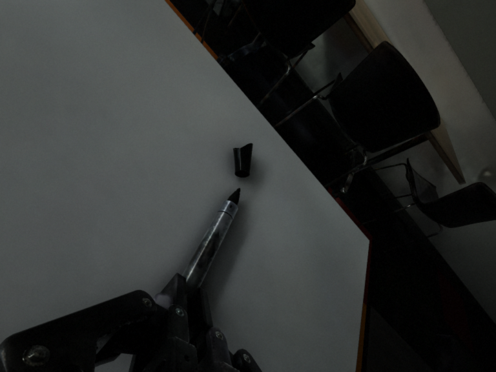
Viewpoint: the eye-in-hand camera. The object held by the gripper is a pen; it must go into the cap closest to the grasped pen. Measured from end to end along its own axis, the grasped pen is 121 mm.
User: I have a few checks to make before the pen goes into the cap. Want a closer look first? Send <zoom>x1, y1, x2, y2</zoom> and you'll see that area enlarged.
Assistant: <zoom>200, 150, 300, 250</zoom>
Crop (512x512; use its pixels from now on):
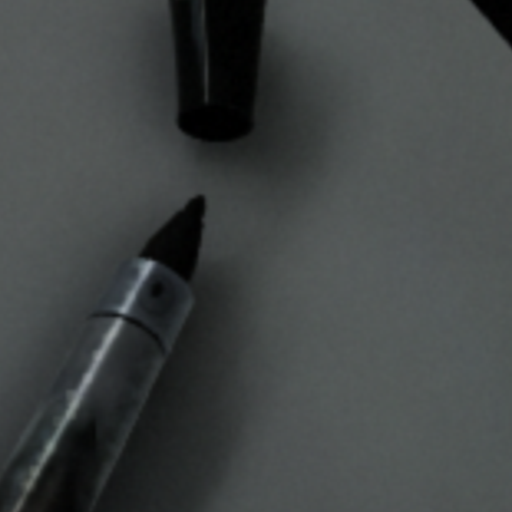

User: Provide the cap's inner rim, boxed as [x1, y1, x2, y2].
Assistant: [181, 105, 248, 139]

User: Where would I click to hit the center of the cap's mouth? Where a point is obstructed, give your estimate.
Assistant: x=215, y=123

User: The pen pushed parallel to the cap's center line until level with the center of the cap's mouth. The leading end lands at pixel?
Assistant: x=206, y=122

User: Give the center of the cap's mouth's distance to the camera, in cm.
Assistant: 23.0 cm

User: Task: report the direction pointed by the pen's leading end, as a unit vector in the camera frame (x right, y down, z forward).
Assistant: [0.34, -0.69, 0.64]

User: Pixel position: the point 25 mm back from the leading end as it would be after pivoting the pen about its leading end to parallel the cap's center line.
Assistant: x=194, y=317

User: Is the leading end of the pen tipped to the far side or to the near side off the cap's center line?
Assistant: Far side

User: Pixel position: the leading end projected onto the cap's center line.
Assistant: x=210, y=196

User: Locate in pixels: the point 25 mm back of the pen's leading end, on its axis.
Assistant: x=151, y=292

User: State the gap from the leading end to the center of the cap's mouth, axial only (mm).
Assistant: 16.6

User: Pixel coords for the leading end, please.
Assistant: x=202, y=196

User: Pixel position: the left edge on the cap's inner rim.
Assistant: x=181, y=120

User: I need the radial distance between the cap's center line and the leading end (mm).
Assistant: 1.7
